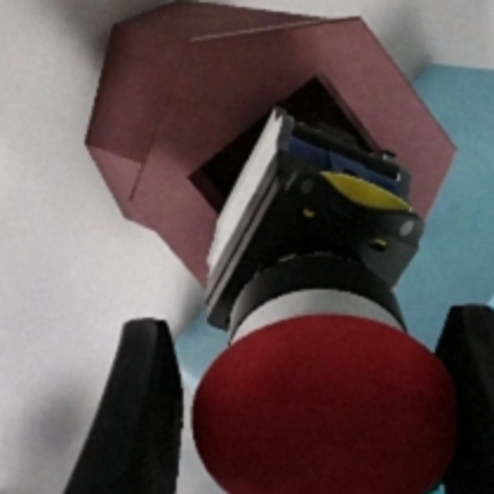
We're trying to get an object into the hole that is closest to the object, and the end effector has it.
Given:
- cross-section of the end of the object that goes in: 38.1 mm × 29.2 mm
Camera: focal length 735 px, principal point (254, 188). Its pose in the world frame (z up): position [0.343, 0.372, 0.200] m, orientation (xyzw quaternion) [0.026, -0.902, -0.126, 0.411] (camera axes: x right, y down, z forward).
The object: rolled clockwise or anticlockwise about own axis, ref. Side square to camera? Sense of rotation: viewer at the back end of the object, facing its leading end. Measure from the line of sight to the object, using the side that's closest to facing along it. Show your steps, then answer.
Across its leading end, its midline runs from (244, 163) to (358, 211)
Square to the camera, that would run from (239, 192) to (366, 182)
So it's rolled about 31° clockwise
So: clockwise
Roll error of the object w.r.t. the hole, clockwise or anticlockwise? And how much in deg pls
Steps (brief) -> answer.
Across its leading end, its midline runs from (244, 163) to (358, 211)
Matched to the hole, that would run from (263, 141) to (338, 230)
So it's rolled about 27° anticlockwise
So: anticlockwise, 27°
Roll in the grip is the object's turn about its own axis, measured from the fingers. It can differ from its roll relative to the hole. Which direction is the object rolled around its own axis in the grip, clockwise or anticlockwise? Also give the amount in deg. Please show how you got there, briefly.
Across its leading end, its midline runs from (244, 163) to (358, 211)
Square in the fingers, that would run from (239, 190) to (366, 184)
So it's rolled about 29° clockwise
So: clockwise, 29°
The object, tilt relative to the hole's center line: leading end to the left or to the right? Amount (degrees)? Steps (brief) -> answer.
Leading end at (302, 187)
50 mm back along its center line: (313, 326)
If it were straight, that would be at (338, 253)
The difference has a component of 21.9 px to the left
At about 6.01 px/mm, that's 21.9 / 6.01 = 3.6 mm
Its back end leans asin(3.6 / 50) = 4° that way, so its leading end points to the right
So: right, 4°
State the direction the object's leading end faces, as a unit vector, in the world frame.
[-0.70, -0.28, -0.66]
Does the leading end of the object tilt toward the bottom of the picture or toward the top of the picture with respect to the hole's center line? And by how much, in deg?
up, 16°
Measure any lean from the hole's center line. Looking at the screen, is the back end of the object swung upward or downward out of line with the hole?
downward
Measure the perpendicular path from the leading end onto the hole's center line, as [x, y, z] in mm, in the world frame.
[0.4, -0.2, -0.4]
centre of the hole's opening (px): (294, 175)
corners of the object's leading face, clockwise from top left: (277, 98), (395, 151), (324, 266), (214, 221)
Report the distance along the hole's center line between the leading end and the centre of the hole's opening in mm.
Unclear when looking along the axis: about 8 to 27 mm. A look from the side would help.
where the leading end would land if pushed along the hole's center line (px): (296, 176)
